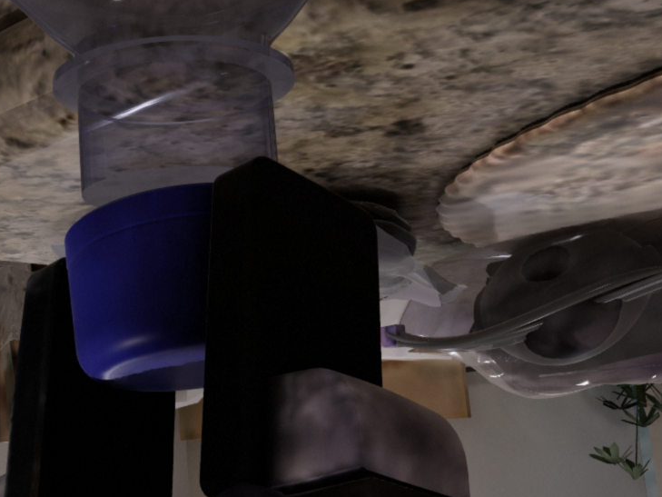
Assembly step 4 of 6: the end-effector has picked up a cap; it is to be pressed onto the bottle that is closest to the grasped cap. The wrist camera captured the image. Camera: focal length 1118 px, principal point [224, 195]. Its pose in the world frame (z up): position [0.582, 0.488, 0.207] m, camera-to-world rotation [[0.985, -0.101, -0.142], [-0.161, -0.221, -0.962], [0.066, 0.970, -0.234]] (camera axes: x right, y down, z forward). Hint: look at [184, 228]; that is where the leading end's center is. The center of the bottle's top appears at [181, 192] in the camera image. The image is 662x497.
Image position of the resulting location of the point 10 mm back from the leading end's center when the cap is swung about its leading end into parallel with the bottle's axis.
[189, 305]

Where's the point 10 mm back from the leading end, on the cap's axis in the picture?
[194, 302]

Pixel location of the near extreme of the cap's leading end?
[181, 182]

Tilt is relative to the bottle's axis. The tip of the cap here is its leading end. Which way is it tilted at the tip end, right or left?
left

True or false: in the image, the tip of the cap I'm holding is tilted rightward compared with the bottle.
False

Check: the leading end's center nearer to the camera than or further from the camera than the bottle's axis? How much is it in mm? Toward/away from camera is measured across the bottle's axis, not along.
0 mm

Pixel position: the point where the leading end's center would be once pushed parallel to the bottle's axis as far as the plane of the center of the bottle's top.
[182, 191]

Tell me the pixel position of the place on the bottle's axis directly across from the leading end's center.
[183, 229]

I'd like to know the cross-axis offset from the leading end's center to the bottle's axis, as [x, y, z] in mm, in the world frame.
[-0.3, -0.4, 0.0]

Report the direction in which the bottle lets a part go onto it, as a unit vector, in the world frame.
[0.00, 0.00, -1.00]

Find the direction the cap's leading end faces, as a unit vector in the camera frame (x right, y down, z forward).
[-0.13, -0.92, 0.37]

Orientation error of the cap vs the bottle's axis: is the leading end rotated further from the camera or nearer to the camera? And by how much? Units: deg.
8.2 degrees further

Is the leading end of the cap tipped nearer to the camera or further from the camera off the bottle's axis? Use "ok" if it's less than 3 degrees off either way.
Further
